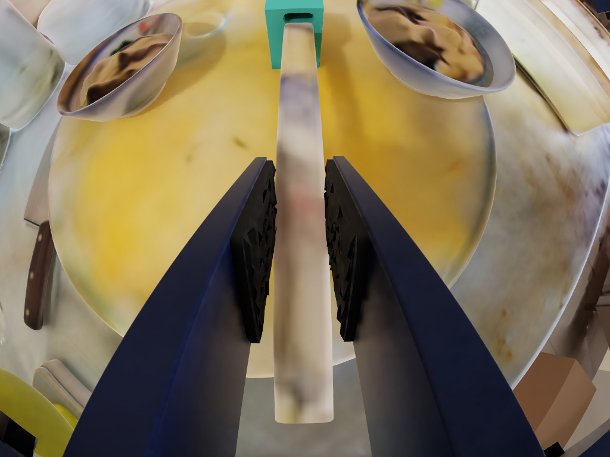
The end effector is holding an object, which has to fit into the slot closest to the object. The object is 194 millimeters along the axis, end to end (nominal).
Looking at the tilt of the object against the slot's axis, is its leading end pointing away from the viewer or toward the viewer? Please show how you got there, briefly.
Leading end at (298, 27)
50 mm back along its center line: (298, 72)
If it were straight, that would be at (300, 82)
The difference has a component of 9.4 px toward the viewer
At about 1.3 px/mm, that's 9.4 / 1.3 = 7.2 mm
Its back end leans asin(7.2 / 50) = 8° that way, so its leading end points away from the viewer
So: Away
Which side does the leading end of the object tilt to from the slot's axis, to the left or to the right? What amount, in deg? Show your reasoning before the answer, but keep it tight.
Leading end at (298, 27)
50 mm back along its center line: (298, 72)
If it were straight, that would be at (300, 82)
The difference has a component of 0.9 px to the left
At about 2.0 px/mm, that's 0.9 / 2.0 = 0.4 mm
Its back end leans asin(0.4 / 50) = 0° that way
So: 0°
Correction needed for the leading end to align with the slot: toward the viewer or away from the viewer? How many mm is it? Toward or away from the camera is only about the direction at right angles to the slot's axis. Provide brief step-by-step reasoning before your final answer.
Leading end at (298, 27), slot at (298, 18)
Gap along the axis ≈ 14.6 mm
Pushed straight in, it lands at (298, 15)
Its miss has a component of 3.2 px toward the viewer
Scale that way ≈ 1.15 px/mm
Offset = 3.2 / 1.15 = 2.8 mm
So: Away, 2.8 mm
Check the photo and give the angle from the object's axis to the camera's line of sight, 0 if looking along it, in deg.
28°
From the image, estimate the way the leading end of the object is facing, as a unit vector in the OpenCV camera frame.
[-0.02, -0.94, 0.34]
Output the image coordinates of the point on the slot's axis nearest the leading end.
(299, 30)
